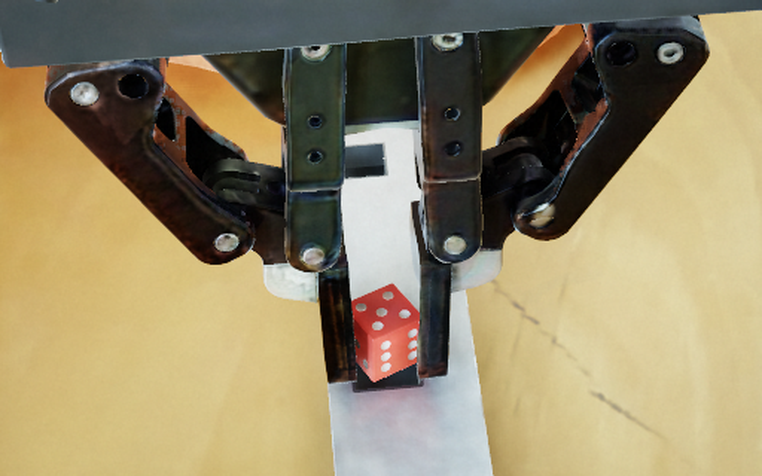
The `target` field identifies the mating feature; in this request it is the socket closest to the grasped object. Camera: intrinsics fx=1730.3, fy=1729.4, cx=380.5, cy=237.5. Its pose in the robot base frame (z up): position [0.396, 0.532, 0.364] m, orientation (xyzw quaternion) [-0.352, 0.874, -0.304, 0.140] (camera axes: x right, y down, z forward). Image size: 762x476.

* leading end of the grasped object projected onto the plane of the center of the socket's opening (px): [383, 360]
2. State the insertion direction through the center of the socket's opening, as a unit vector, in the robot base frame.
[0.00, 0.00, -1.00]
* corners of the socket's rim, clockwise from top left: [350, 337], [414, 331], [420, 384], [355, 390]
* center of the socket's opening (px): [385, 360]
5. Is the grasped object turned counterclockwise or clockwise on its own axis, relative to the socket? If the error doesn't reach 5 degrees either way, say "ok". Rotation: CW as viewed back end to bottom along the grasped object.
counterclockwise
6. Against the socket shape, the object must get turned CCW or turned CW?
CW
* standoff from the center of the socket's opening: 3.1 mm
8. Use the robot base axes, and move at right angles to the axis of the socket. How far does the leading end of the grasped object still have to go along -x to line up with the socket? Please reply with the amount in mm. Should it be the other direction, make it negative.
0.2
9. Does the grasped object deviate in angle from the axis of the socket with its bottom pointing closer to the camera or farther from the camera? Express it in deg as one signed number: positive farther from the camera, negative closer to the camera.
-8.8
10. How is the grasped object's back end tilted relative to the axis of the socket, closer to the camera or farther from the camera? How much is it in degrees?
8.8 degrees farther
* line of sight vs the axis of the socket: 35.0 degrees
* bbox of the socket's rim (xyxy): [350, 331, 420, 390]
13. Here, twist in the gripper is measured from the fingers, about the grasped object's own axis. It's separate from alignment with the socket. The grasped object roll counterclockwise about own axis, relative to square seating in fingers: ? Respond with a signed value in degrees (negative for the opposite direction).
26.2
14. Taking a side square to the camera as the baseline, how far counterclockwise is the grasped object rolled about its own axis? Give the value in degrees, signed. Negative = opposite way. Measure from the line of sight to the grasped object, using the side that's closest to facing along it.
30.9
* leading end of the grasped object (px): [383, 353]
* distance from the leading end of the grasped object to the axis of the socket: 0.3 mm
